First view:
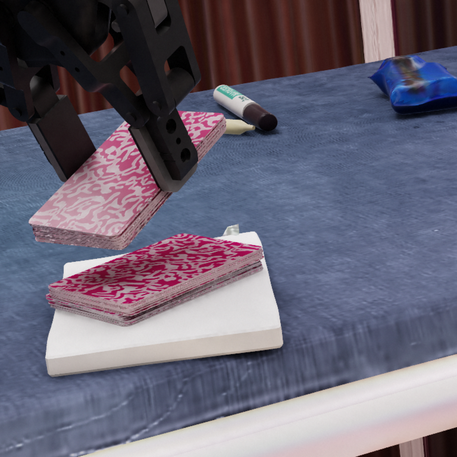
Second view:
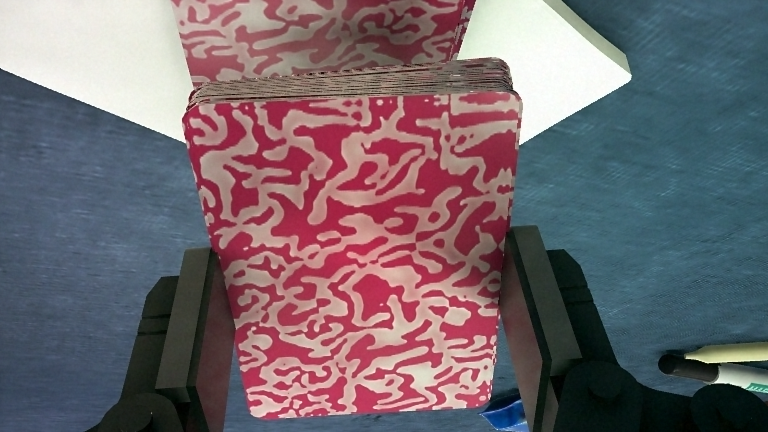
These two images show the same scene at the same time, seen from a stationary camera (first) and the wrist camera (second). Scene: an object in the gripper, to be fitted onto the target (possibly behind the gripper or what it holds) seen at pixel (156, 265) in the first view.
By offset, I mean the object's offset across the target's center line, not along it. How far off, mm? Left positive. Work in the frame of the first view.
6.2 mm
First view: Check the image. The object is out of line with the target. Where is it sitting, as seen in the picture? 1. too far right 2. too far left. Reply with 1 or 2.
2
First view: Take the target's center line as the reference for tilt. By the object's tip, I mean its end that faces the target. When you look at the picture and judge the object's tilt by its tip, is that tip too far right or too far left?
The tip is too far right.
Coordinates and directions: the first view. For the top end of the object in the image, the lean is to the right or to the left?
left
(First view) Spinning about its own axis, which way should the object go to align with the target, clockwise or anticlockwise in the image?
It should go clockwise.
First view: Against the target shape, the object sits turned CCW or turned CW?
CCW
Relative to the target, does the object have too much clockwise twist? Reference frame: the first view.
No.
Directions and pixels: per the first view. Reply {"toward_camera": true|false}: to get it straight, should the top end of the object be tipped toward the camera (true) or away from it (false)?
{"toward_camera": false}
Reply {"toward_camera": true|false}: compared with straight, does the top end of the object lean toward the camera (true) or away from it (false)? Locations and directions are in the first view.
{"toward_camera": true}
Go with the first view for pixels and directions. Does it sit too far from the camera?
Yes.
